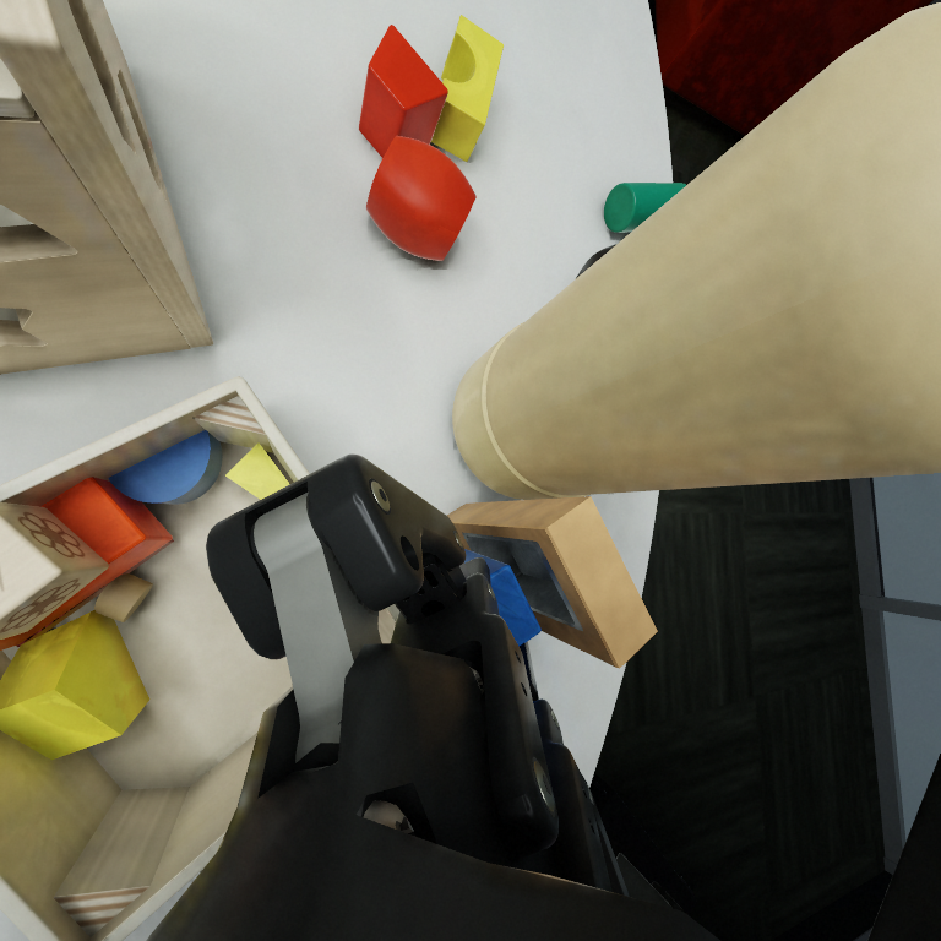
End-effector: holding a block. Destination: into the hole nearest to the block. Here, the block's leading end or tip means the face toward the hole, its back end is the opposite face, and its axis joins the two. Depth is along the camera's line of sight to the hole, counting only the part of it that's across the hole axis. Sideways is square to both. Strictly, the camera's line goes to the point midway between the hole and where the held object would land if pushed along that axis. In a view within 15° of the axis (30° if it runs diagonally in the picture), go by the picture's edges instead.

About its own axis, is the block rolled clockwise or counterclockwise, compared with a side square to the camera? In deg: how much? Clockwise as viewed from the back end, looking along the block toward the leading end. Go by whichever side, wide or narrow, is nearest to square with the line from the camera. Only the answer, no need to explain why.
clockwise, 19°
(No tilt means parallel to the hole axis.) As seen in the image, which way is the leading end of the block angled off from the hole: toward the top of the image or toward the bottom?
bottom
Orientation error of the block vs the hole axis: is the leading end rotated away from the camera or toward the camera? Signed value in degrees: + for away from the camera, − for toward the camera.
-4
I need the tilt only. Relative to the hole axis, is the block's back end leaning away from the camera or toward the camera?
away
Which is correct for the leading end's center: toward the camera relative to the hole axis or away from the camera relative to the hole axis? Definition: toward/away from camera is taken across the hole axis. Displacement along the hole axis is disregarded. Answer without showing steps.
away
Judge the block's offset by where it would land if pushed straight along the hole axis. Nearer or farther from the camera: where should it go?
nearer
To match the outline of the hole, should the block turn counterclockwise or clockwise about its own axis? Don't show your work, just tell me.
clockwise
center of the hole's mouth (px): [512, 573]
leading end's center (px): [498, 583]
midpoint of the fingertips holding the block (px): [480, 610]
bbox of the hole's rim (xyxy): [465, 535, 576, 625]
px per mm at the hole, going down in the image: 2.4
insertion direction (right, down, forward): [0.80, -0.46, 0.38]
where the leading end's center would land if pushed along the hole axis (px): [506, 577]
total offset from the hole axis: 9.6 mm
